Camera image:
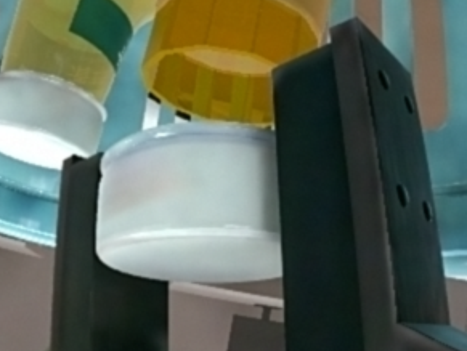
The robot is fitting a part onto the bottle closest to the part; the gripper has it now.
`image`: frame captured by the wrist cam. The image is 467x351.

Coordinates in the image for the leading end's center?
(210, 171)
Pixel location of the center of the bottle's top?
(224, 91)
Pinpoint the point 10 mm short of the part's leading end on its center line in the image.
(209, 224)
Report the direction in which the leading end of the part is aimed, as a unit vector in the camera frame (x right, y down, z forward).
[-0.01, -0.92, 0.40]
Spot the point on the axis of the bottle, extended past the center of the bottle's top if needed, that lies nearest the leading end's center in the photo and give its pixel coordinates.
(209, 171)
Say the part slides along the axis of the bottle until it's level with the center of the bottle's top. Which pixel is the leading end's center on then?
(225, 91)
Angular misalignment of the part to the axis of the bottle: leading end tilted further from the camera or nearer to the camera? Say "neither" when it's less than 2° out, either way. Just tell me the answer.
further
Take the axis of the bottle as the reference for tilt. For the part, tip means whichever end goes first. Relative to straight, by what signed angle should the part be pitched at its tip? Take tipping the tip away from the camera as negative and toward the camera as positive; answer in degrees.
+6°
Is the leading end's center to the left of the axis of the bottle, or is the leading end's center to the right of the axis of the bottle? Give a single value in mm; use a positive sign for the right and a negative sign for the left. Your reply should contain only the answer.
+0.2
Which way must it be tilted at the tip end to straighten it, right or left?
right
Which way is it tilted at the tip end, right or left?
left
